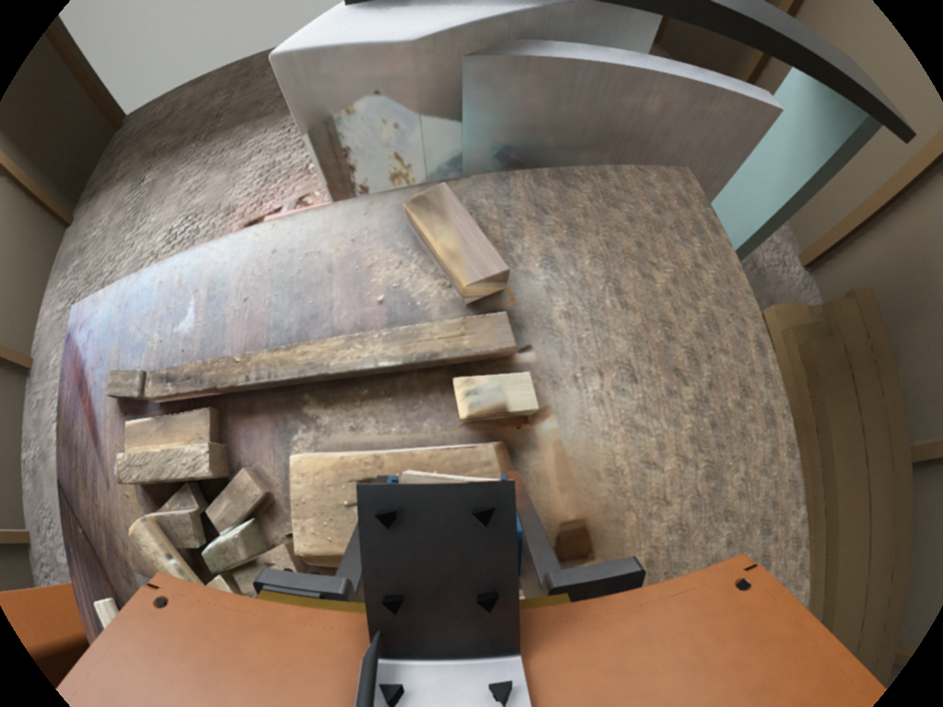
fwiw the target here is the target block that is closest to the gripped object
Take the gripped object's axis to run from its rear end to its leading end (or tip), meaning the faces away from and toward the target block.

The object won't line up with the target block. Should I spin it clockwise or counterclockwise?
Spin it 11° counterclockwise.
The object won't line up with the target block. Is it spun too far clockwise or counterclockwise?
It's spun 11° too far clockwise.
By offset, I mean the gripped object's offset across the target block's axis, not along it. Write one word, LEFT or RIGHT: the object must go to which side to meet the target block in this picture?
LEFT
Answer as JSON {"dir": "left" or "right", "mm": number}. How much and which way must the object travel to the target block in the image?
{"dir": "left", "mm": 28}
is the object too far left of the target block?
no
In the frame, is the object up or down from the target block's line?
It's up from the line in the frame.
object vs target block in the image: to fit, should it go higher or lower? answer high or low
low
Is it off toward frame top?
Yes
